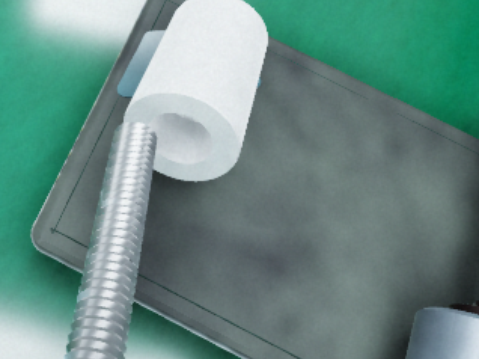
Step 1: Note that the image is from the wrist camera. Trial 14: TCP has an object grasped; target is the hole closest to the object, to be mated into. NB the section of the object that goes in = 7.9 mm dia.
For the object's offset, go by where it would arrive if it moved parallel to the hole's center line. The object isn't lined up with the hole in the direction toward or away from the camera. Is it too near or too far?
Too near
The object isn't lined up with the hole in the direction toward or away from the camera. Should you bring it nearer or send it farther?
Farther
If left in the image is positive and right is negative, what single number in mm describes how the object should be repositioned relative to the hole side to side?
-7.7 mm
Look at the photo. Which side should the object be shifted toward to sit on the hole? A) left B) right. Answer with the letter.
B
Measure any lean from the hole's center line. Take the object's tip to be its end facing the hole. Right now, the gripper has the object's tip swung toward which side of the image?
Left
